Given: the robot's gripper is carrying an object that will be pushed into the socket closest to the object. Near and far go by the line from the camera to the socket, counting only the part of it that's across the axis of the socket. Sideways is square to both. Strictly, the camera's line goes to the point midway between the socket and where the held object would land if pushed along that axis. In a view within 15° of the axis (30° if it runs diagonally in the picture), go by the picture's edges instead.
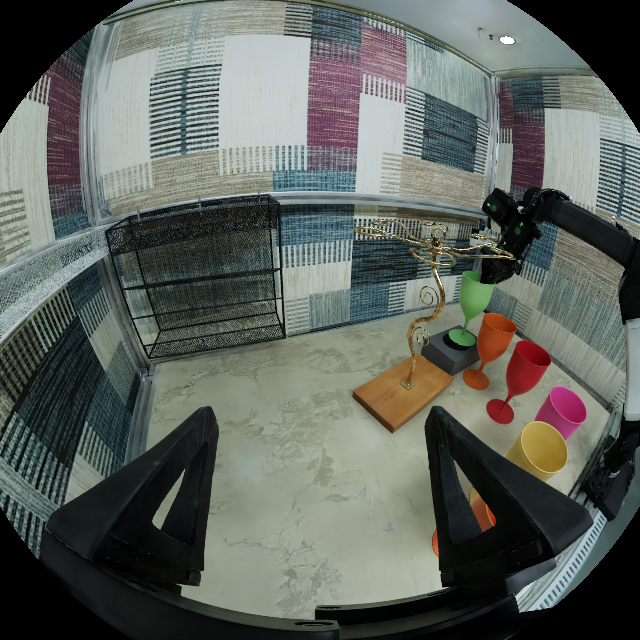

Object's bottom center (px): (461, 337)
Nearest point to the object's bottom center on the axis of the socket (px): (457, 337)

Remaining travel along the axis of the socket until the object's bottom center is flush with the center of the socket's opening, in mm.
Can't tell exactly from this far: about 0 to 30 mm. A closer look would help.
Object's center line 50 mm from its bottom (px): (467, 320)

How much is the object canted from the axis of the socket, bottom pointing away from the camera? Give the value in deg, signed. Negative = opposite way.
-1
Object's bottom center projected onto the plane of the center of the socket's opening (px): (460, 341)

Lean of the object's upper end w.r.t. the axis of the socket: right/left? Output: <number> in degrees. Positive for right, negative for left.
0
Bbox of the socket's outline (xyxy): [442, 333, 469, 350]
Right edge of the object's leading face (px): (475, 342)
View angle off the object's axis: 61°
